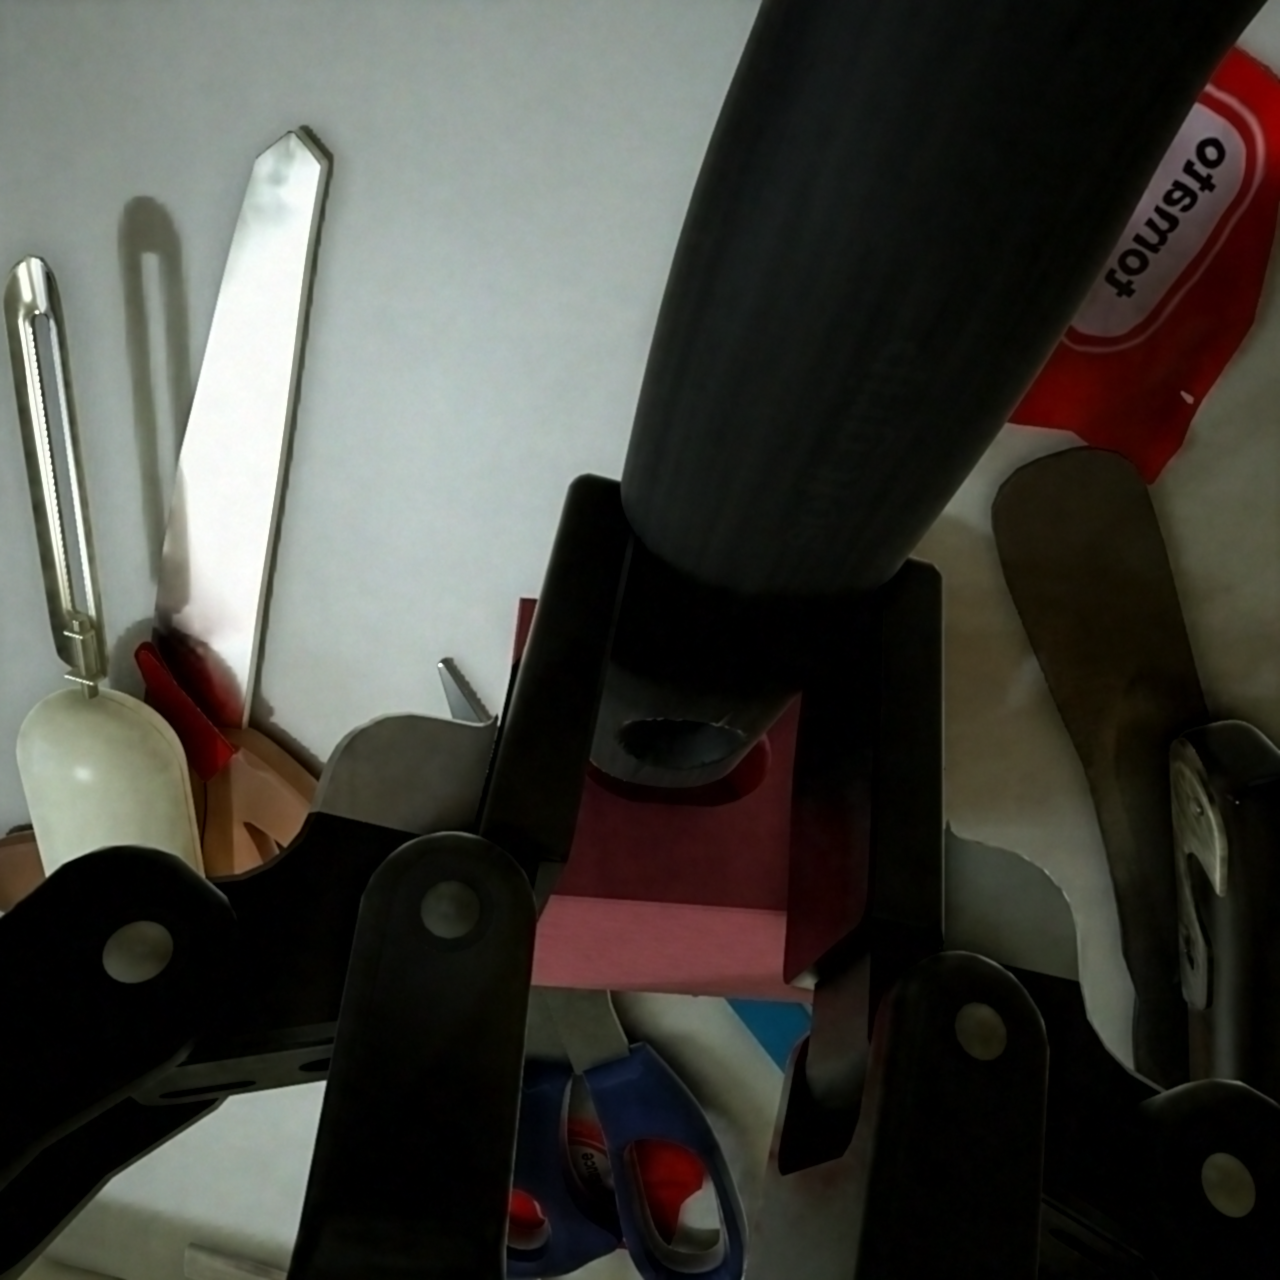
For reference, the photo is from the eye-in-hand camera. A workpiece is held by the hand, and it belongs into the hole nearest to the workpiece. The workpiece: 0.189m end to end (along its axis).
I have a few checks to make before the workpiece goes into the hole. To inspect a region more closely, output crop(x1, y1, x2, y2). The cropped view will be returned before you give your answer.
crop(310, 240, 1050, 980)
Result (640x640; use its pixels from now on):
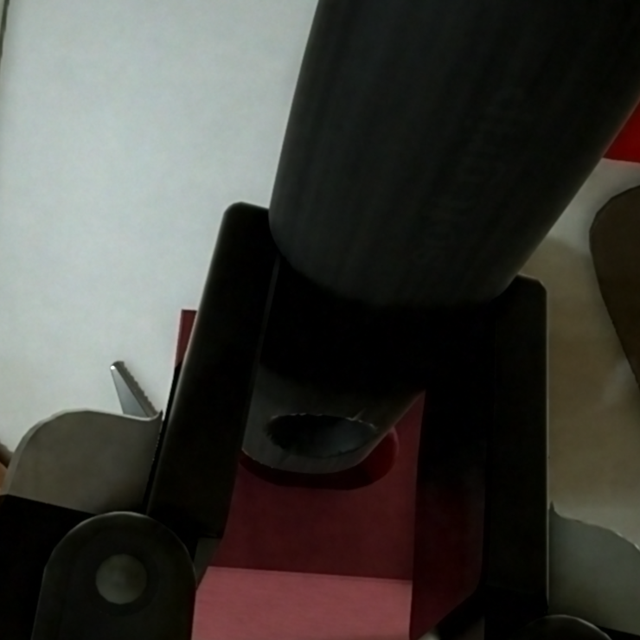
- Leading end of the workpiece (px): [299, 443]
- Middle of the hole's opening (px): [314, 439]
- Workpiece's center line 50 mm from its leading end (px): [395, 229]
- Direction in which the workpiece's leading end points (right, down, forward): [-0.19, 0.54, 0.82]
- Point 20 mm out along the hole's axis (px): [331, 375]

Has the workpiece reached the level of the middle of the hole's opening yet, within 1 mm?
Yes
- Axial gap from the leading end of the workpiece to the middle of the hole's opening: 0.5 mm
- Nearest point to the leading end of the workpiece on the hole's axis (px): [315, 438]
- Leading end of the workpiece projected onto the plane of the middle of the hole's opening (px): [298, 445]
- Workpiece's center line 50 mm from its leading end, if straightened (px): [346, 239]

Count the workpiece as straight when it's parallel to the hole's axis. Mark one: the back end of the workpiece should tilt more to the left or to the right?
left

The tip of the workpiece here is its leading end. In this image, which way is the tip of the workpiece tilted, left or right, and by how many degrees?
Left, 6 degrees

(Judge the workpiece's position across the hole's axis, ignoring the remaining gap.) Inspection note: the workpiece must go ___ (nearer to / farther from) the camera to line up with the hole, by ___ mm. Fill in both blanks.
Farther from, 1.6 mm

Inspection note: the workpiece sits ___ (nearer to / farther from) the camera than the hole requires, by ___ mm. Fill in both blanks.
Nearer to, 1.6 mm

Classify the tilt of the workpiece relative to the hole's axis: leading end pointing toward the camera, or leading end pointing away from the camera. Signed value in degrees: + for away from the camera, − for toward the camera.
-4

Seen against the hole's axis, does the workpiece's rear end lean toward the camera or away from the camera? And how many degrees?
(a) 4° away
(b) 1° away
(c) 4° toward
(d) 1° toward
a
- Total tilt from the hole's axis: 7°
